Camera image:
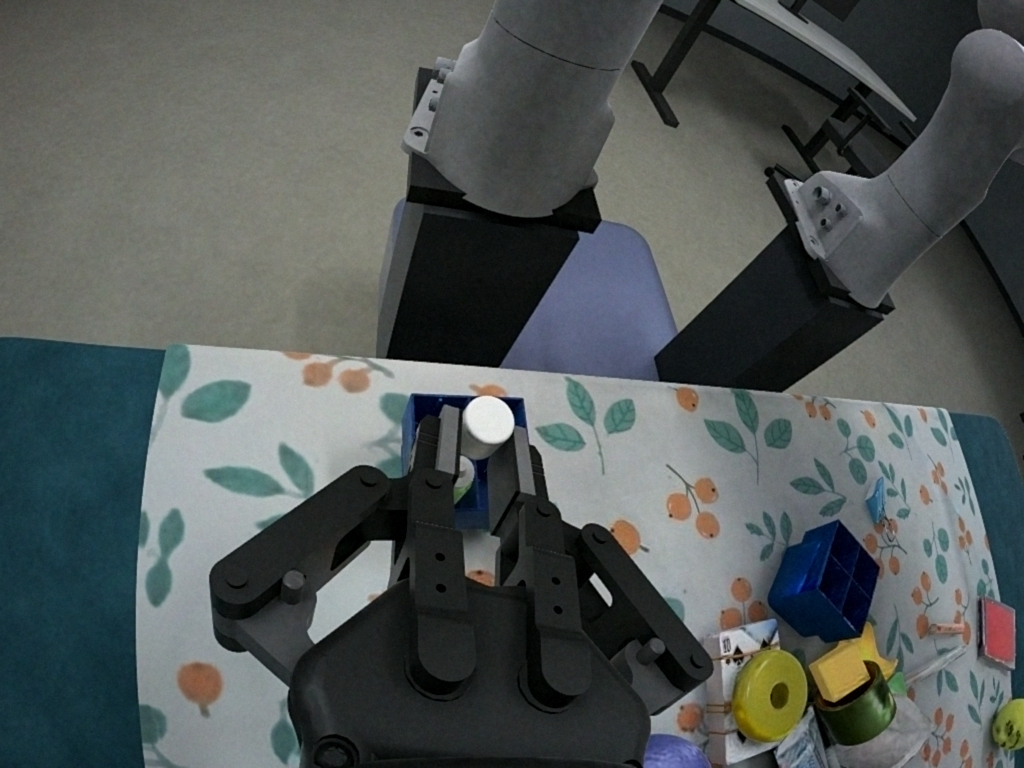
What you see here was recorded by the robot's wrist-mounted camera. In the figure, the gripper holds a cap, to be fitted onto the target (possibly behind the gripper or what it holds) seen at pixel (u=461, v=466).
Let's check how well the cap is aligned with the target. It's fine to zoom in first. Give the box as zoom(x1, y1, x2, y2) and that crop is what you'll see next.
zoom(430, 410, 530, 510)
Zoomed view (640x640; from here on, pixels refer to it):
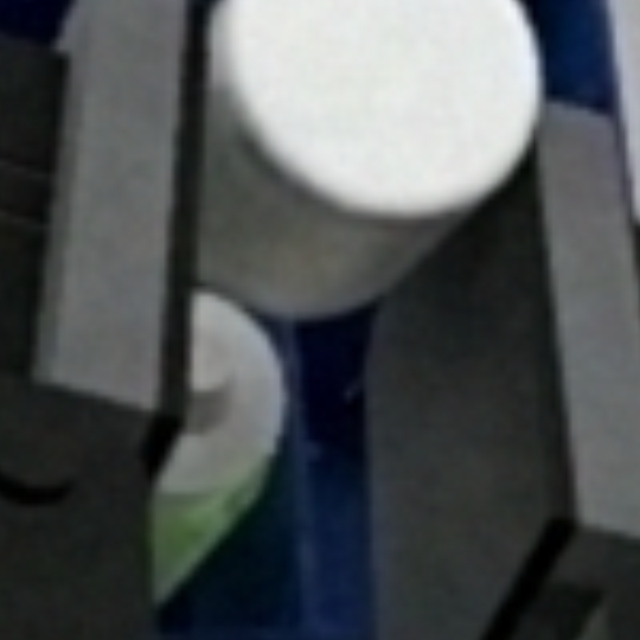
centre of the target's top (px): (201, 359)
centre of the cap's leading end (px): (286, 172)
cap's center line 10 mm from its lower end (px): (339, 111)
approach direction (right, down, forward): [-0.32, 0.46, 0.83]
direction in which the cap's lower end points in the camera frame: [-0.36, 0.42, 0.83]
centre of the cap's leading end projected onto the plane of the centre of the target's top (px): (145, 372)
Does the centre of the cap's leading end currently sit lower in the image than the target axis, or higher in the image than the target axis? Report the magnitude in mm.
1 mm lower
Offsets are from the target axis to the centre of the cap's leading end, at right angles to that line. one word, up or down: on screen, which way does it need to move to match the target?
up
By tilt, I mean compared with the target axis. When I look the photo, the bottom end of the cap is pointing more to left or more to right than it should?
left
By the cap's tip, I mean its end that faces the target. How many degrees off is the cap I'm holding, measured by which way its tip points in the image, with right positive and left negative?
-2°
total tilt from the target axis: 3°
